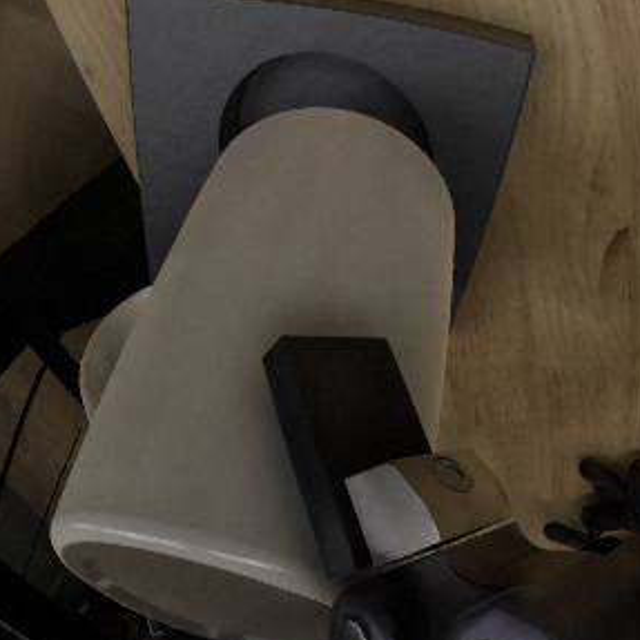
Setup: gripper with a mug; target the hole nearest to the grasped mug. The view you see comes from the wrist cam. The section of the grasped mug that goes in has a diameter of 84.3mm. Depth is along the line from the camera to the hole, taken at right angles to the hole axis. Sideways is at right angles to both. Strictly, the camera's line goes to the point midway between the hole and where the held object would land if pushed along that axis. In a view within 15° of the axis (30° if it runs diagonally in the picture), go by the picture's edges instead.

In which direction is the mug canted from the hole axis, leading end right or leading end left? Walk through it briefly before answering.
Leading end at [328, 222]
50 mm back along its center line: [299, 325]
If it were straight, that would be at [272, 314]
The difference has a component of 28.0 px right
At about 3.72 px/mm, that's 28.0 / 3.72 = 7.5 mm
Its back end leans asin(7.5 / 50) = 9° that way, so its leading end points left
Answer: Left
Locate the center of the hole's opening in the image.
[320, 161]
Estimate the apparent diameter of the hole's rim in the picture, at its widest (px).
226 px
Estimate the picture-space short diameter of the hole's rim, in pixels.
192 px
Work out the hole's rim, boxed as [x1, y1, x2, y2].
[218, 52, 433, 256]
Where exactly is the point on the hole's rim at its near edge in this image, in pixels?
[379, 72]
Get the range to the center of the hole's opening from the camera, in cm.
21.1 cm
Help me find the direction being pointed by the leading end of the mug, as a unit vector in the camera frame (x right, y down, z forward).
[0.22, -0.68, 0.70]
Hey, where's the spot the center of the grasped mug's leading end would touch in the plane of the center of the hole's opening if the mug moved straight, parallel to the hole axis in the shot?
[353, 181]
